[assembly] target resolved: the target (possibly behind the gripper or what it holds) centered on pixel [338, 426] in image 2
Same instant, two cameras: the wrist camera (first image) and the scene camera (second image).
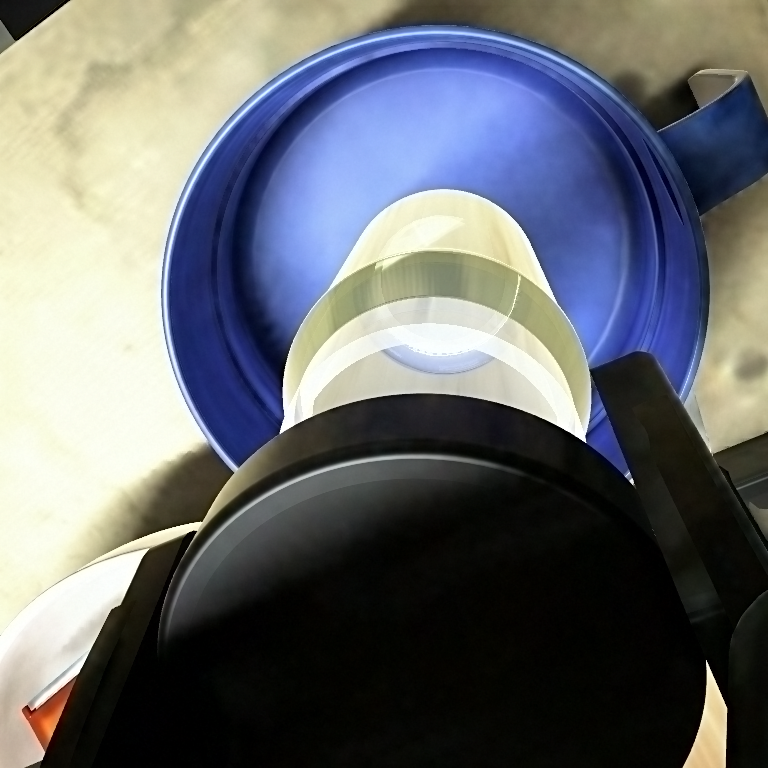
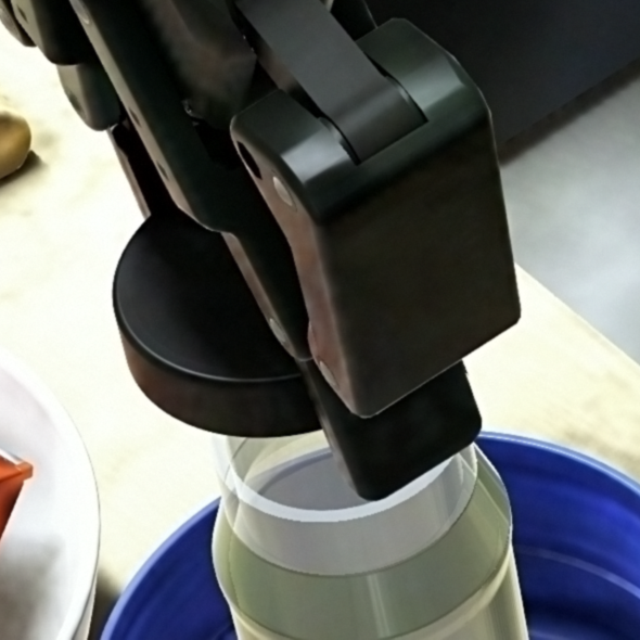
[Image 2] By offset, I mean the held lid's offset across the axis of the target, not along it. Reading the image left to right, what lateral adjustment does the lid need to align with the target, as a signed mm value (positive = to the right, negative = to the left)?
+4.1 mm
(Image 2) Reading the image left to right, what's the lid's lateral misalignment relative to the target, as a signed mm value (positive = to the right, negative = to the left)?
-4.1 mm
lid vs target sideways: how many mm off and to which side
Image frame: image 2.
4.1 mm, left
